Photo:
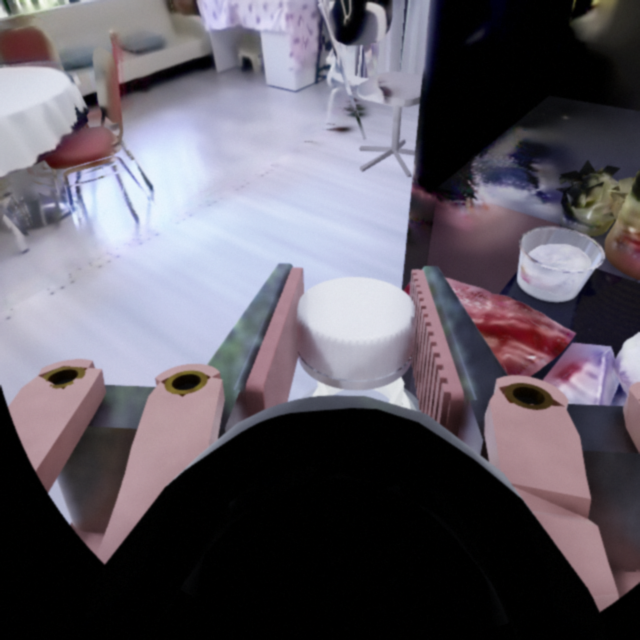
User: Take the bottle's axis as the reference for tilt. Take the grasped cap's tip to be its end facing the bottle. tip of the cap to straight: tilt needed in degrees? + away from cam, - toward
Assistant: +10°

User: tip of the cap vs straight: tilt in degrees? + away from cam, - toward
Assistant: -10°

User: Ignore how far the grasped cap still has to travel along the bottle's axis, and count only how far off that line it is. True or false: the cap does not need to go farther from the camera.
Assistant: False

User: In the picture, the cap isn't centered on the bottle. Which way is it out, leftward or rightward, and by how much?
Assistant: Leftward, 2 mm

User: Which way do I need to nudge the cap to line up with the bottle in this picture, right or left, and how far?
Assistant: Right, 2 mm
